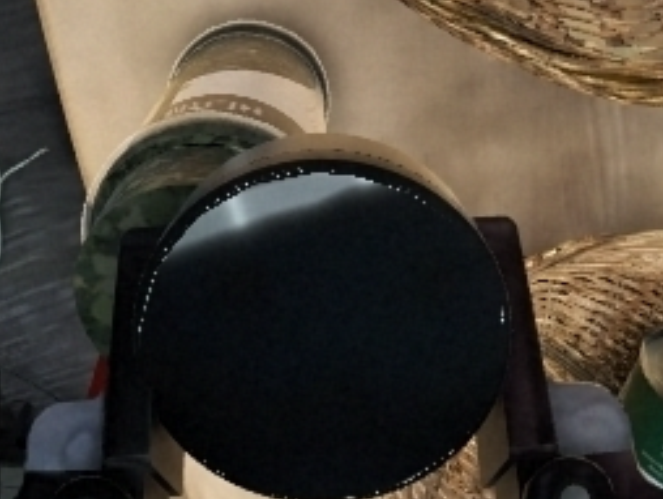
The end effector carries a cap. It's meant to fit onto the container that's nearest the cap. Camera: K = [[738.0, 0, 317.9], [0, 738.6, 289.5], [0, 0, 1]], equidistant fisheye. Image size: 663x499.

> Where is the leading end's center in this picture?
(322, 296)
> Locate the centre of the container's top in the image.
(197, 302)
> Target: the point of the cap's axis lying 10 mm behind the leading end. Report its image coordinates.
(322, 323)
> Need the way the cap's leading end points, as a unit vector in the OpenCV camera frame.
[0.01, -0.36, 0.93]
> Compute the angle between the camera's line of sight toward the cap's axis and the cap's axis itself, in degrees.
22
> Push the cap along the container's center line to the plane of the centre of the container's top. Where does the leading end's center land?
(321, 278)
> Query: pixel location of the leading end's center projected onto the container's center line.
(192, 321)
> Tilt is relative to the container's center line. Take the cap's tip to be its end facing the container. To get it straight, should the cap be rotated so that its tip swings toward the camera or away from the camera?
Toward the camera
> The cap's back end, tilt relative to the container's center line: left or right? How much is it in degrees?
3° left
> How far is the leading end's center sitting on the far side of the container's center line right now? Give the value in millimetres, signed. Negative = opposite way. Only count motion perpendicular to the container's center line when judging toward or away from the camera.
-7.0
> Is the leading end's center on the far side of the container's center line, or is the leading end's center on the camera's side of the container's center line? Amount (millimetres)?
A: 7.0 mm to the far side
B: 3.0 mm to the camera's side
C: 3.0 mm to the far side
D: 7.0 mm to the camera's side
D
